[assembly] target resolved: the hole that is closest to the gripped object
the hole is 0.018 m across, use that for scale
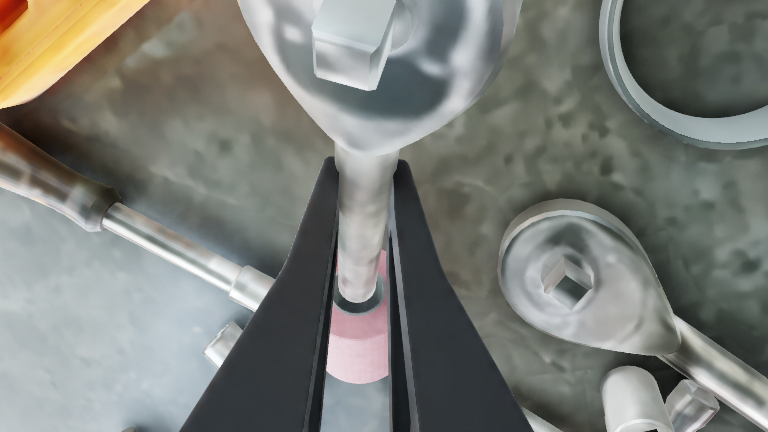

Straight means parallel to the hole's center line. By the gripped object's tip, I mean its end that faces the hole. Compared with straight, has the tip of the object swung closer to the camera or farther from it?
farther

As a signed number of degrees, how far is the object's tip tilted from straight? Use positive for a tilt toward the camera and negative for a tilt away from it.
-10°

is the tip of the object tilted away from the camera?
yes

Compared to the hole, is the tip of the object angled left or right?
Left.

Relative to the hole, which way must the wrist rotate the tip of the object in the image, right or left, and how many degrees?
Right, 3 degrees
